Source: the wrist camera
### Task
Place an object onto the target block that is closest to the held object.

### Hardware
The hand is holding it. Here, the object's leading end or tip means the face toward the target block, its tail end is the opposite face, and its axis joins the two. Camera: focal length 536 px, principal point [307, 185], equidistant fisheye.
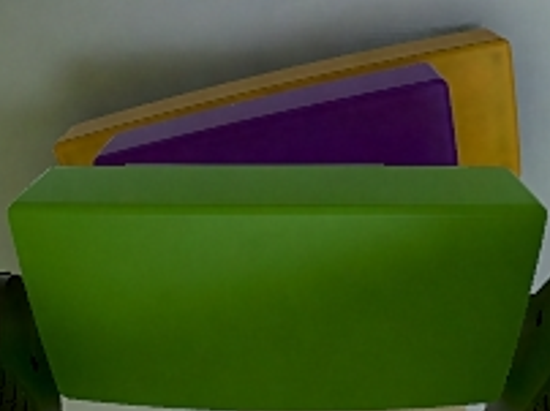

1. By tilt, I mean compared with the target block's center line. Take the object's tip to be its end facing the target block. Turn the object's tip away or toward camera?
toward
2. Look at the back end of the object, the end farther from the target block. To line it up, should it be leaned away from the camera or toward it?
Away
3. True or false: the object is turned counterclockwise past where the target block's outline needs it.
False
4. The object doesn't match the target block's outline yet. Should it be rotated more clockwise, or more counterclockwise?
It should be rotated more counterclockwise.
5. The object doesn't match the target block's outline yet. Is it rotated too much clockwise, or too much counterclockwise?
It's rotated too much clockwise.
